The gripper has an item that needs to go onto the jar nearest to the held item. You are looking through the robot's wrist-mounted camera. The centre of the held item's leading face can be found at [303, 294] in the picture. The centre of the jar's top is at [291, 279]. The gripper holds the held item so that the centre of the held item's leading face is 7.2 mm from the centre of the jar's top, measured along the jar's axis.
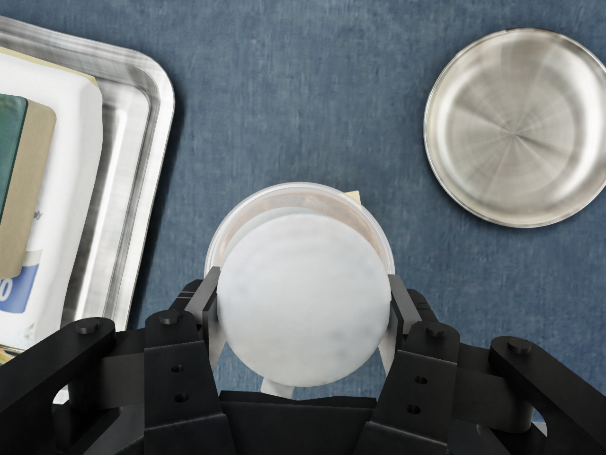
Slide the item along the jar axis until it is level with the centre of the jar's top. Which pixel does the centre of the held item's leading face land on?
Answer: [304, 290]
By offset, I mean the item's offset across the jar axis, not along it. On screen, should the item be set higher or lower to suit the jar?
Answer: higher
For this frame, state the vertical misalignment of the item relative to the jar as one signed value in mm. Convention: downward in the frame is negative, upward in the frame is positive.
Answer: -3.8 mm
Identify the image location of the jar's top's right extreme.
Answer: [364, 279]
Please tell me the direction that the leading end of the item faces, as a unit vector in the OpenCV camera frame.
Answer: [0.01, -0.07, 1.00]
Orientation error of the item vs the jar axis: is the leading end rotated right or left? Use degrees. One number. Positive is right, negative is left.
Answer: -0.1
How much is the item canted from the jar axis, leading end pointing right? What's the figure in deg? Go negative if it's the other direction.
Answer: -0.1
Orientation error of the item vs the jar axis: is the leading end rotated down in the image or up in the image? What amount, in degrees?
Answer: 2.7 deg up
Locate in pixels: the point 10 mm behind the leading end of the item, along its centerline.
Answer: [303, 301]
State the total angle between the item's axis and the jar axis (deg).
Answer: 2.7
